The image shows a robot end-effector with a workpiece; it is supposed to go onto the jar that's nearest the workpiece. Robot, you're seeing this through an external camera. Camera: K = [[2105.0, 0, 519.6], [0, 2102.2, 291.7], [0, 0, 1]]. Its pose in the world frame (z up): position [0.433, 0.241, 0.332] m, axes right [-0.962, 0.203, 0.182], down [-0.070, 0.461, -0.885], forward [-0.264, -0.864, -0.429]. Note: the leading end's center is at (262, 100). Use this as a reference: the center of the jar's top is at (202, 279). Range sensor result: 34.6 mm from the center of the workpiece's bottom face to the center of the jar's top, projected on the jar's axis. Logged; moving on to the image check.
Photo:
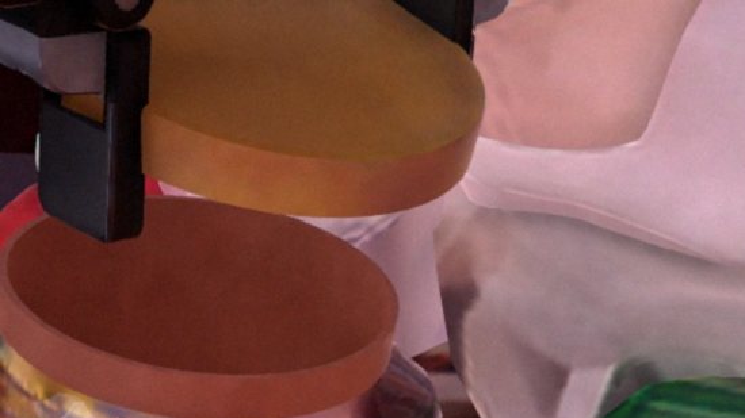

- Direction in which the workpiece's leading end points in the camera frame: [-0.26, 0.82, 0.51]
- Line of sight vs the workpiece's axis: 63°
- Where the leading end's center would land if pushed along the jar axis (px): (238, 269)
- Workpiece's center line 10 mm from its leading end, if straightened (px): (269, 49)
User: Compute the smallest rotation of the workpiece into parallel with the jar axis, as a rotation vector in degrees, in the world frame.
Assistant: [6, 3, 0]
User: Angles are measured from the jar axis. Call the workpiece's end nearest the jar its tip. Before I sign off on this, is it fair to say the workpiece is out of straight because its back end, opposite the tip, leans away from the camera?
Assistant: No
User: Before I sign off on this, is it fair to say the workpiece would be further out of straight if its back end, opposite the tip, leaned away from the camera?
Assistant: No
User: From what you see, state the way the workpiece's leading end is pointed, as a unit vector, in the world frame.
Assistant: [0.06, -0.11, -0.99]
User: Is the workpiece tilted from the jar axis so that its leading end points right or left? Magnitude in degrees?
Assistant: Left, 4°
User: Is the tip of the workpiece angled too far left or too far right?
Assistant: Too far left
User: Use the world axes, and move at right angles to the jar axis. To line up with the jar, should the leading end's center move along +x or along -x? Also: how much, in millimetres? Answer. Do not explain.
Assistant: +x, 7.3 mm
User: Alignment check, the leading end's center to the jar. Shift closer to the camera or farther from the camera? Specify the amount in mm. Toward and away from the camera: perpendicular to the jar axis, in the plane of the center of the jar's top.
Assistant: Closer, 6.4 mm
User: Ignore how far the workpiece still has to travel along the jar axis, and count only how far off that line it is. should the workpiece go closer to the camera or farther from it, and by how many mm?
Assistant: closer to the camera, 6.4 mm
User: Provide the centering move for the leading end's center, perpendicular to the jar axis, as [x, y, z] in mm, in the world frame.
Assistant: [7.3, 5.4, 0.0]
